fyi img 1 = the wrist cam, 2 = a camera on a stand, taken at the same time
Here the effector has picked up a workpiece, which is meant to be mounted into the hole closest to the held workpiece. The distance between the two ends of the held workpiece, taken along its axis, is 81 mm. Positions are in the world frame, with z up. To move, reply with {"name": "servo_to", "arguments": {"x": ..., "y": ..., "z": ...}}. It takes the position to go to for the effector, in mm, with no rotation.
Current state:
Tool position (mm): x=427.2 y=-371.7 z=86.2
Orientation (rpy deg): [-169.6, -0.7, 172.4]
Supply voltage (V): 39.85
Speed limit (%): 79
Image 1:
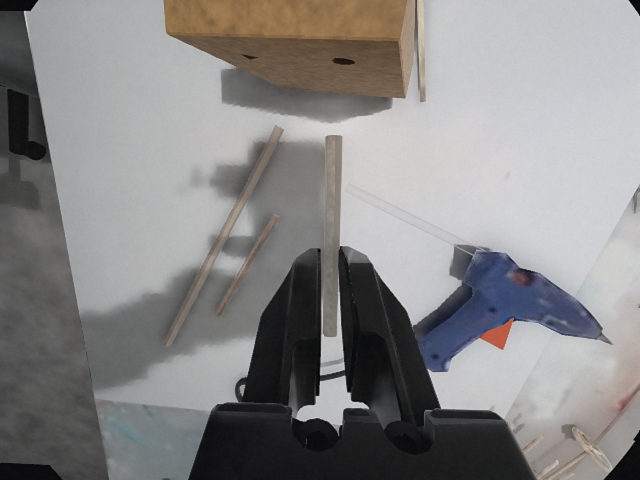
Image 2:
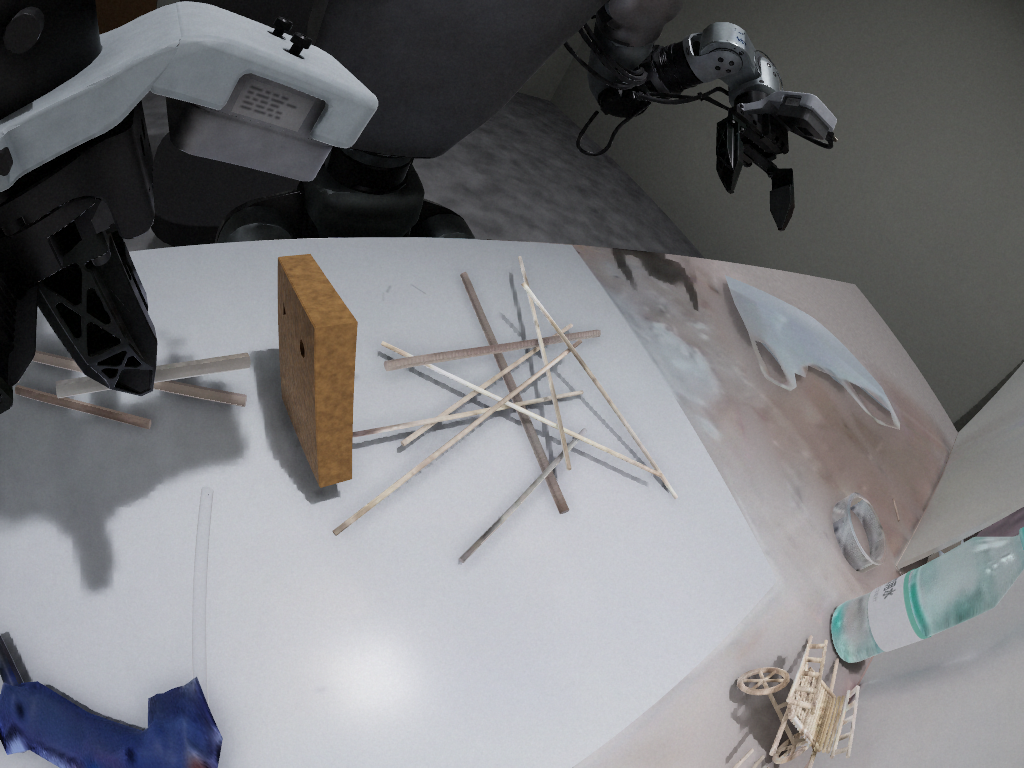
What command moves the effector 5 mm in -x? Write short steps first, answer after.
Now at x=427.2 y=-371.7 z=86.2
Move by x=-5.0 y=0.0 z=0.0
x: 427.2 - 5.0 = 422.2
y: -371.7 + 0.0 = -371.7
z: 86.2 + 0.0 = 86.2
Final answer: {"name": "servo_to", "arguments": {"x": 422.2, "y": -371.7, "z": 86.2}}
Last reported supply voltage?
39.85 V
